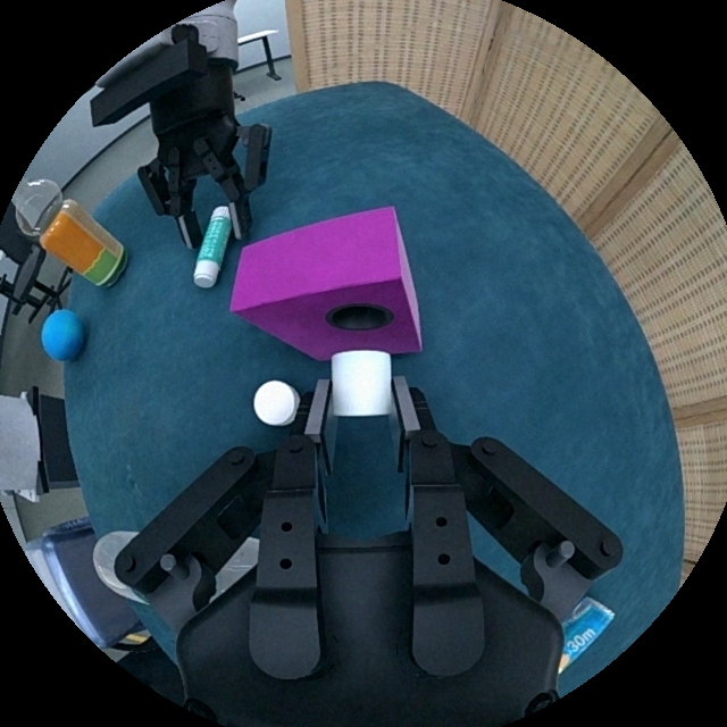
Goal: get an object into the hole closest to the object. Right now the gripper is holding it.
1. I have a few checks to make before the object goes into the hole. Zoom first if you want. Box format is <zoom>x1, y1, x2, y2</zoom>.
<zoom>300, 260, 450, 410</zoom>
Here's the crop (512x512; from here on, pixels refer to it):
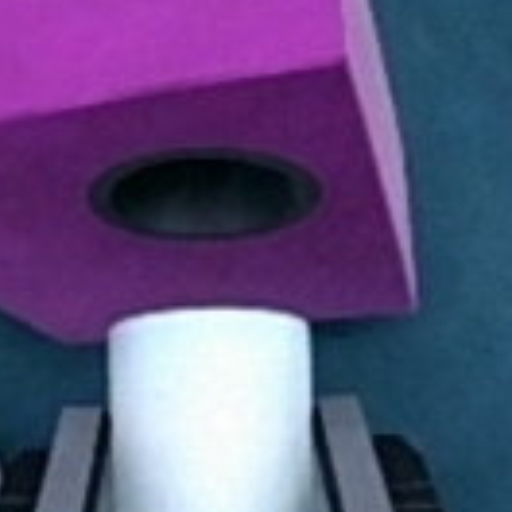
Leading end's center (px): (208, 330)
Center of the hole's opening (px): (204, 199)
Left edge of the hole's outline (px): (108, 202)
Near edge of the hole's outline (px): (203, 157)
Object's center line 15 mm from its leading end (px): (212, 448)
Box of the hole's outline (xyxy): [108, 158, 300, 234]
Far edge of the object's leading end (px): (208, 347)
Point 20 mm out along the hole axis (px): (206, 343)
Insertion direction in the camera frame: [-0.02, -0.97, 0.24]
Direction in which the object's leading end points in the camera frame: [-0.03, -0.99, 0.17]
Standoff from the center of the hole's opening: 18.7 mm
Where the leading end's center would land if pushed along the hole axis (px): (206, 195)
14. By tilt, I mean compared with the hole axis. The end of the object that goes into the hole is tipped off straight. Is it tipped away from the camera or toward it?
toward
